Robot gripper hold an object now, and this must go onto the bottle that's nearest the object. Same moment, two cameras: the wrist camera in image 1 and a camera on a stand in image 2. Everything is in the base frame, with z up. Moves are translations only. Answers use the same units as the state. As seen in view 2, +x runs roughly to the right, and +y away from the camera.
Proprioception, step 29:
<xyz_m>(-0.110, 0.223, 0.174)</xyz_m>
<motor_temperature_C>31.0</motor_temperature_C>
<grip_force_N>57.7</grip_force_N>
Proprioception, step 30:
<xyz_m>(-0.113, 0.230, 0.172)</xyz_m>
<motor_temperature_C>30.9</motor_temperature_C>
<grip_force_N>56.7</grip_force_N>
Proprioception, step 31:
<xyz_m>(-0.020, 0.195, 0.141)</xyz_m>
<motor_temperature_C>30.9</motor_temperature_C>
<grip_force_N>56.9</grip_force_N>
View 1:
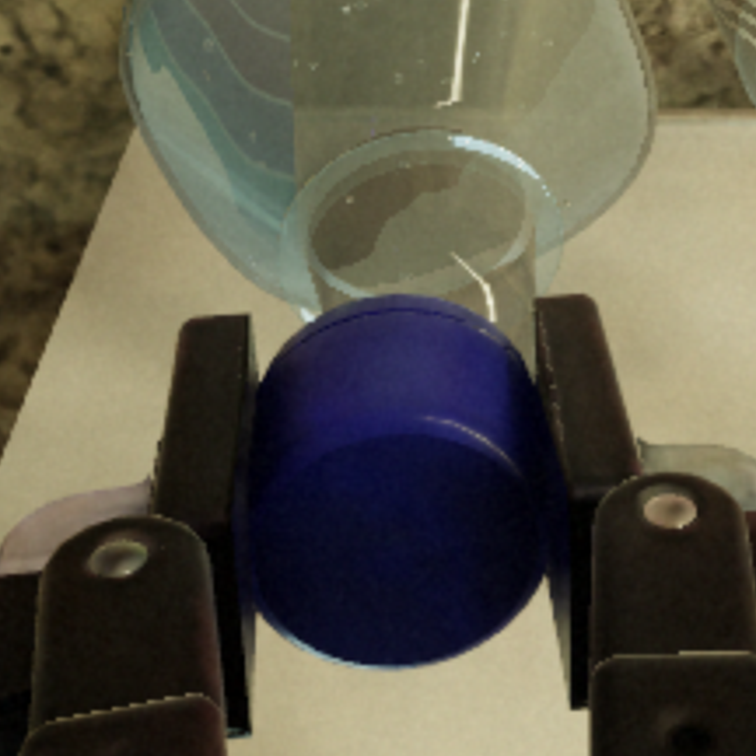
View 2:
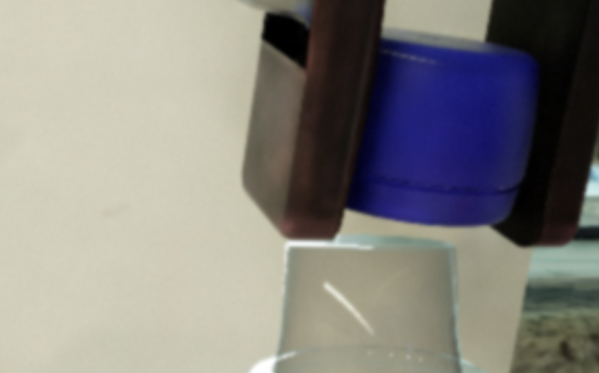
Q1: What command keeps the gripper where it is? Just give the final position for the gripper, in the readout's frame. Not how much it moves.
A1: (-0.020, 0.195, 0.141)
